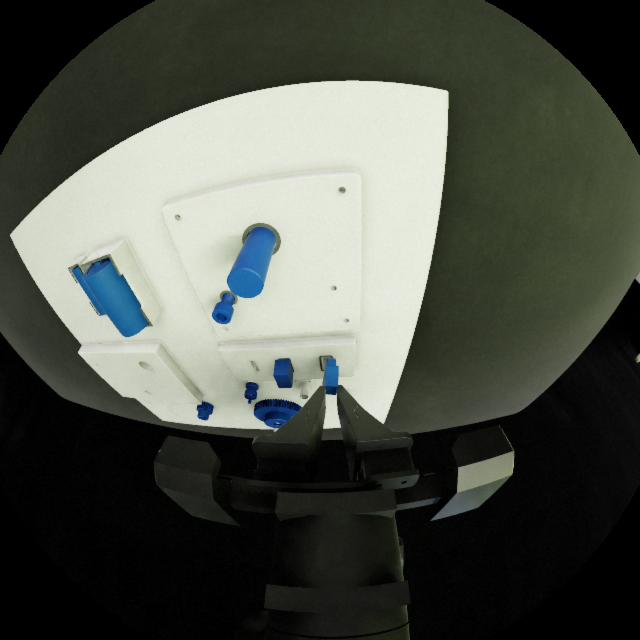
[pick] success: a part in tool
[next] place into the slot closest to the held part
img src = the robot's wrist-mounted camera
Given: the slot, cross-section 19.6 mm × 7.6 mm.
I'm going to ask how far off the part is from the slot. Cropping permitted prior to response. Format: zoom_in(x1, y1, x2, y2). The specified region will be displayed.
zoom_in(290, 320, 390, 420)
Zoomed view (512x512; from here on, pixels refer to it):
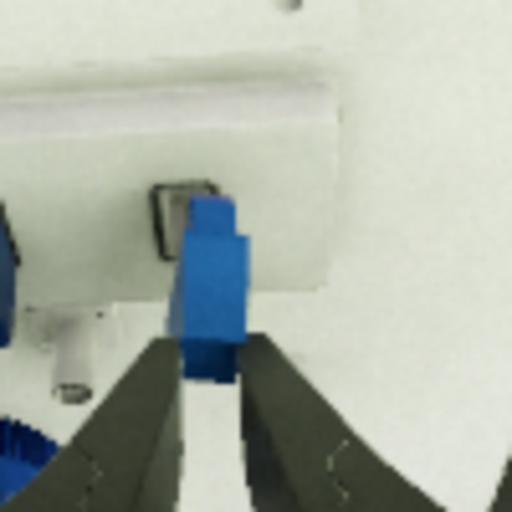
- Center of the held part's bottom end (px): (203, 237)
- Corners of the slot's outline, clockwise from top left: (160, 190), (207, 187), (213, 254), (169, 257)
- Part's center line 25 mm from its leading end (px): (209, 357)
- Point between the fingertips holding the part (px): (216, 351)
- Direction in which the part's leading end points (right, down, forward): [0.00, -0.54, 0.84]
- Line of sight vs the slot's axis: 55°
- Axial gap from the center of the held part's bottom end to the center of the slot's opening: 9.6 mm
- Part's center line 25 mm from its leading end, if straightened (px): (210, 377)
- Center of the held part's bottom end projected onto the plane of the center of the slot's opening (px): (201, 188)
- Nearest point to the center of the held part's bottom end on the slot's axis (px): (189, 271)
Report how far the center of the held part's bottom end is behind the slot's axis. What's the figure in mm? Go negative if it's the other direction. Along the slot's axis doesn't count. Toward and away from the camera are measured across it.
-9.8
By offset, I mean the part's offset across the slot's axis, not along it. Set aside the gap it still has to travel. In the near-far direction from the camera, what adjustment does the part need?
Move it farther from the camera.
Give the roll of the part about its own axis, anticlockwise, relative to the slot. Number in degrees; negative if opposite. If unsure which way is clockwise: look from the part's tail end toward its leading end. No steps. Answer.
-12
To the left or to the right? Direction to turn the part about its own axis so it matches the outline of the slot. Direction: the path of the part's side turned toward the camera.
Left
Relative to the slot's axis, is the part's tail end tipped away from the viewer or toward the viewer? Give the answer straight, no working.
Toward
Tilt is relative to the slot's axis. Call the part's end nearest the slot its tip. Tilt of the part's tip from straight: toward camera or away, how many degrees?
Away, 12°
